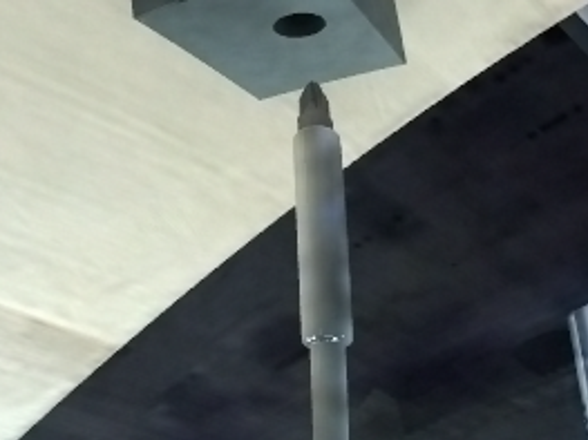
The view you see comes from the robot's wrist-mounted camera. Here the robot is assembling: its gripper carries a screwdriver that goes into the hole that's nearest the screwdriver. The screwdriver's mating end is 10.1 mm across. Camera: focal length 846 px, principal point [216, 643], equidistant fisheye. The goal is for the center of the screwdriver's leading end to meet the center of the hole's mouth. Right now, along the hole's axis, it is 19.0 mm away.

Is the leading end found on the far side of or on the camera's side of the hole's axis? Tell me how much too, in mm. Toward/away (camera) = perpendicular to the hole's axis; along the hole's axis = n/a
Camera's side, 6 mm
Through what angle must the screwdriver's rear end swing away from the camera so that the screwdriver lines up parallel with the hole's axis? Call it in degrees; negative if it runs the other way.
8
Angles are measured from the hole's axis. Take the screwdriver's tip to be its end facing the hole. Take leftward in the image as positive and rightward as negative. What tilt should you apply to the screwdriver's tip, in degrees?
3°
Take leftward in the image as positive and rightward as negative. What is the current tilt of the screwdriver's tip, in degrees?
-3°
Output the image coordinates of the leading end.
[312, 84]
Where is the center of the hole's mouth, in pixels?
[299, 25]
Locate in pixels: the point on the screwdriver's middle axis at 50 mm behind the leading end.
[325, 290]
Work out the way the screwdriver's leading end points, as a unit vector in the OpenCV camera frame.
[-0.02, -1.00, -0.07]
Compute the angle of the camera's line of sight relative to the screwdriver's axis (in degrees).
56°
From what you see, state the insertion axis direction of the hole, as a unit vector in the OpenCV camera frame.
[-0.10, -0.98, -0.19]
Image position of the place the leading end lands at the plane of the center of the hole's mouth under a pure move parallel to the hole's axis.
[301, 13]
